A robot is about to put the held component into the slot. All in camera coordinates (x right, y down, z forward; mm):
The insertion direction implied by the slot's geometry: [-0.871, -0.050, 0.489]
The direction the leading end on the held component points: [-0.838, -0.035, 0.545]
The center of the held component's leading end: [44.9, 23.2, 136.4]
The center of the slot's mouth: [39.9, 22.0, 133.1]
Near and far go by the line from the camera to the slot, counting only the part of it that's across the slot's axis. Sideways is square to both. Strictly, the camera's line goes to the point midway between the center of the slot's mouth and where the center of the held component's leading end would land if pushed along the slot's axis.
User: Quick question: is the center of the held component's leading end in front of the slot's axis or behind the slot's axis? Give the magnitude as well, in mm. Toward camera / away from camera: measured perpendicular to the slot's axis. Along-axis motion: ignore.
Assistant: 5.4 mm behind

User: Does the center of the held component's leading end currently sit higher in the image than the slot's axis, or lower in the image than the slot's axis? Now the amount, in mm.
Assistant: 0.1 mm lower

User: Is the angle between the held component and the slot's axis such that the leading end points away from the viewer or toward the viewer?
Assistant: away
